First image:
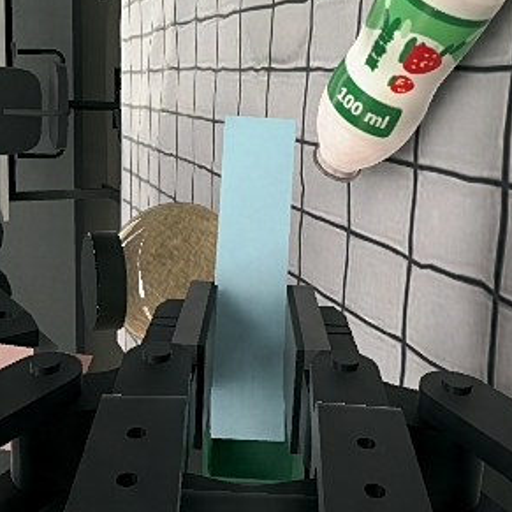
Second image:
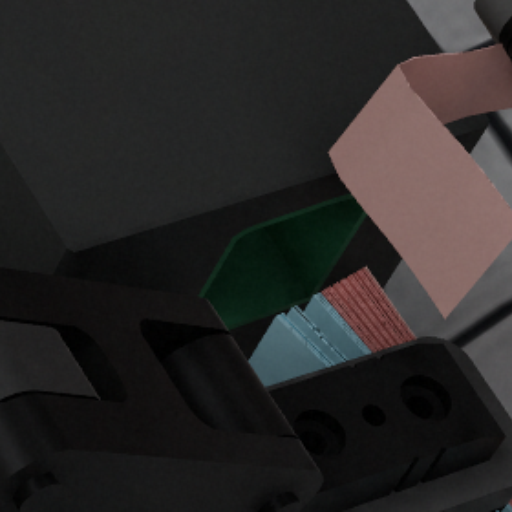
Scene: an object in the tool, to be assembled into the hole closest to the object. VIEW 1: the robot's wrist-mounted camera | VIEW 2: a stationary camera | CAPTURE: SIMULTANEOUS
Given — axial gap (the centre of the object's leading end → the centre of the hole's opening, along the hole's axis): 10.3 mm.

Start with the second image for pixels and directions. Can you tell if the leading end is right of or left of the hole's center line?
left
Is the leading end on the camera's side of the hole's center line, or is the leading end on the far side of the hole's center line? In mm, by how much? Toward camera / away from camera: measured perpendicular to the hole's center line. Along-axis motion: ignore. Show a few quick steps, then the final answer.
The second image: leading end at (294, 329), hole at (275, 268)
The first image: leading end at (245, 426), hole at (255, 451)
Let g be the gap along the axis, d the offset away from the second image's camera, and s the offset to the right in the second image
s ≈ -2.2 mm
In the second image it looks 7.5 mm out along the axis: 0.93 g + 0.36 d = 7.5
In the first image it looks -2.9 mm across the axis (right is positive): 0.76 d - 0.65 s = -2.9
Solving: g = 10.3 mm, d = -5.7 mm
Answer: camera's side, 5.7 mm
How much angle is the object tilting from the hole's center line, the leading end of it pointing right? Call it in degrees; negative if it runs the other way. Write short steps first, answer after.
Leading end at (294, 329)
10 mm back along its center line: (348, 388)
If it were straight, that would be at (336, 393)
The difference has a component of 12.7 px right
At about 8.22 px/mm, that's 12.7 / 8.22 = 1.5 mm
Its back end leans asin(1.5 / 10) = 9° that way, so its leading end points left
Answer: -9
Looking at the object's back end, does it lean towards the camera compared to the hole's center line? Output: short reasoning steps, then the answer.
If it were straight, the object would be seen about 69° from end-on
It's seen about 76° from end-on
Its back end leans 76 - 69 = 7° away from the camera, so its leading end points towards the camera
Answer: no
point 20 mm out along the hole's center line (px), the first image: (260, 379)
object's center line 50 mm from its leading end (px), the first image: (256, 221)
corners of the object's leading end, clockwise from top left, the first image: (210, 412), (279, 416), (283, 441), (207, 437)
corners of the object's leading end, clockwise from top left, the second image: (278, 312), (362, 262), (310, 344), (227, 395)
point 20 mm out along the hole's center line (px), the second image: (358, 394)
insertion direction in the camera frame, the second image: [-0.52, -0.76, 0.39]
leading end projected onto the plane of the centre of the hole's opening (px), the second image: (251, 263)
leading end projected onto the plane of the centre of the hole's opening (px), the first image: (243, 463)
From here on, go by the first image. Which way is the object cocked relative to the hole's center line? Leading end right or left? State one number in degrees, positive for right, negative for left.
1
